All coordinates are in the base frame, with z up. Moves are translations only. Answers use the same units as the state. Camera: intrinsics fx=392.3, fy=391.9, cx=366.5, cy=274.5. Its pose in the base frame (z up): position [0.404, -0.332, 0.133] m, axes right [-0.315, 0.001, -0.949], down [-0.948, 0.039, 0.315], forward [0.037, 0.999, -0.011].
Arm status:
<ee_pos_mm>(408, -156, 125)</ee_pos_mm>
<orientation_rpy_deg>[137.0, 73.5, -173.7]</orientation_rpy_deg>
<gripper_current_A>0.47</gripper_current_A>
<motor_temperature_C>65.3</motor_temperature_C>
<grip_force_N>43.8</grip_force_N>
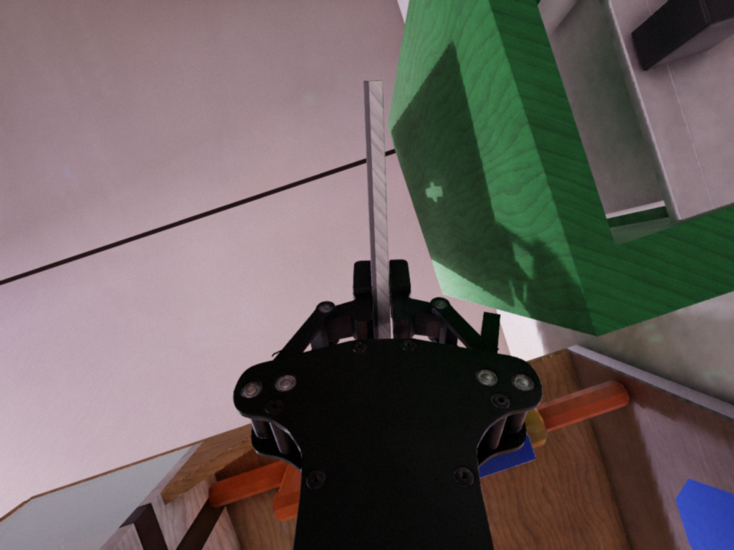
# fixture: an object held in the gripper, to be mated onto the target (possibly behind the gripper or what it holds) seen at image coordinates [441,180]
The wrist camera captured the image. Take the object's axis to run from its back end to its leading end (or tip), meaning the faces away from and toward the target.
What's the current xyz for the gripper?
(408, -156, 125)
